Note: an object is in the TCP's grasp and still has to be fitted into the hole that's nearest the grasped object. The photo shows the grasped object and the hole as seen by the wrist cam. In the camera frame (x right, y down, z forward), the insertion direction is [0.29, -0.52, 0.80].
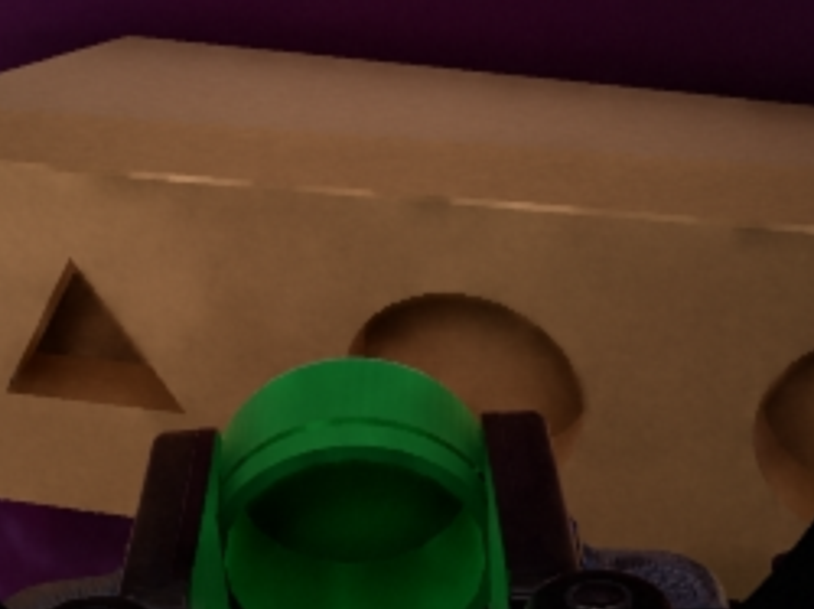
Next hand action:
Tilt the object's tail end 15.8 degrees to the left and 5.0 degrees away from the viewer, pivoting on its leading end. Shift the object 8.8 mm to the right and 12.5 mm away from the viewer. Then slide it straight in.
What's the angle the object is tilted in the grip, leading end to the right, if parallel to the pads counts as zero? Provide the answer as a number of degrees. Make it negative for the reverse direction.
-0.2
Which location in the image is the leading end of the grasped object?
[352, 459]
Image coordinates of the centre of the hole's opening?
[461, 397]
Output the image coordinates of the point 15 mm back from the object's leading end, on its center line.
[354, 552]
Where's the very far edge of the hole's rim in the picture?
[424, 483]
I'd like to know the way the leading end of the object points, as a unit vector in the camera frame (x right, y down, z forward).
[0.01, -0.54, 0.84]
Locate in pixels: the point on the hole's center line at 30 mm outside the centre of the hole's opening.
[401, 551]
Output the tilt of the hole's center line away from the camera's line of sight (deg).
38.0 degrees
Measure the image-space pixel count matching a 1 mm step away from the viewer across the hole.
6.3
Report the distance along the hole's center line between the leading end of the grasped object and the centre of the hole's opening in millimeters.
33.2 mm
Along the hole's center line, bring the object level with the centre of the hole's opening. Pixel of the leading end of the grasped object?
[427, 295]
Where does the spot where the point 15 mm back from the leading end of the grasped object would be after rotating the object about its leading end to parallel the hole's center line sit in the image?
[312, 548]
